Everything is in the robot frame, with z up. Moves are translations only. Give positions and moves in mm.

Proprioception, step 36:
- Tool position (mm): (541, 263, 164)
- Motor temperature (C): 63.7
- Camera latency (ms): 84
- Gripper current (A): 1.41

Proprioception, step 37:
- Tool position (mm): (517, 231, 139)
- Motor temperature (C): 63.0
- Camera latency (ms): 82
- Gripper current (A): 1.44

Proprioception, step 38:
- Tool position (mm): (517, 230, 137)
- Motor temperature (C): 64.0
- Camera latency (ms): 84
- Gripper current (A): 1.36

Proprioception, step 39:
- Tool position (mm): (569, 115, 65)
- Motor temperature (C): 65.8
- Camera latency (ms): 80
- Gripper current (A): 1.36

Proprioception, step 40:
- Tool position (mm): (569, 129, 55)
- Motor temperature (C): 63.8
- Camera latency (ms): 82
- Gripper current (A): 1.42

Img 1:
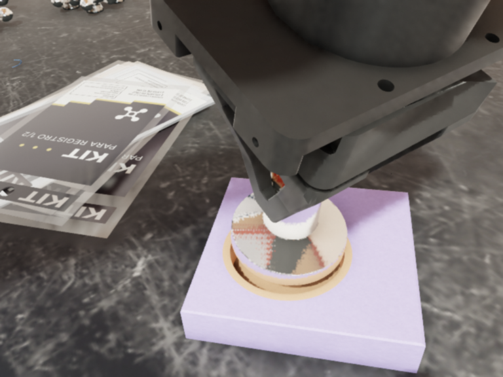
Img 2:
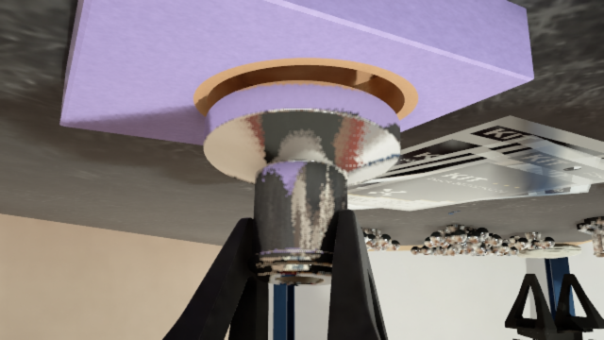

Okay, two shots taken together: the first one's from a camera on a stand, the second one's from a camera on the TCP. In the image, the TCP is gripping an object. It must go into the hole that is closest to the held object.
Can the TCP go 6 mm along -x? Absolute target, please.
(563, 129, 55)
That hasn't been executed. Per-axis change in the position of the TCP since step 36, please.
(28, -134, -109)
